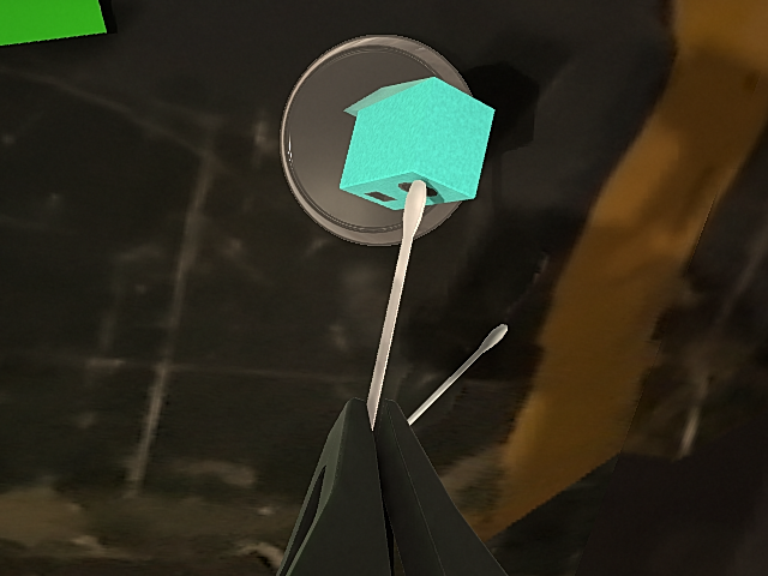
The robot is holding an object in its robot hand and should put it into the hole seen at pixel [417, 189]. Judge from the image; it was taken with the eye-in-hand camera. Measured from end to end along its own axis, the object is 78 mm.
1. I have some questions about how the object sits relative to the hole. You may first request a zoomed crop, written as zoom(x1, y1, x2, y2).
zoom(320, 90, 500, 270)
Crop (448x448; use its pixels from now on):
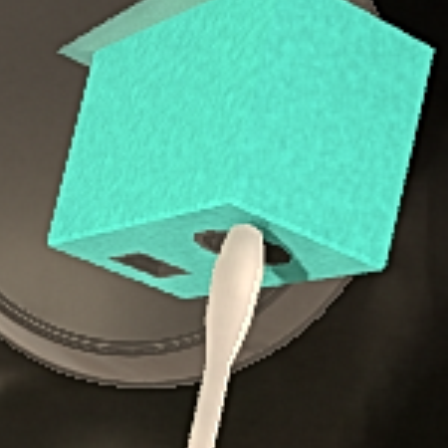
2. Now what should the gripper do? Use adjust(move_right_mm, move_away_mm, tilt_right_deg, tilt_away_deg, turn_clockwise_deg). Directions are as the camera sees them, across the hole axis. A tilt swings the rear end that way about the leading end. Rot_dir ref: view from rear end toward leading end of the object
adjust(-0.1, 9.5, -1, 16, 0)
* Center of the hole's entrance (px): [242, 248]
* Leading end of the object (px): [248, 224]
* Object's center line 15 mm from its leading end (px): [220, 357]
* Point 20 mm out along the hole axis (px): [198, 432]
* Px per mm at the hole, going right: 9.5
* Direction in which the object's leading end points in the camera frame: [0.20, -0.91, 0.37]
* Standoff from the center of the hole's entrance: 0.1 mm
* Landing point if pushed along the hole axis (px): [248, 222]
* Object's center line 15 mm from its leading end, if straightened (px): [213, 370]
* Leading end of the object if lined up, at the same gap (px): [241, 249]
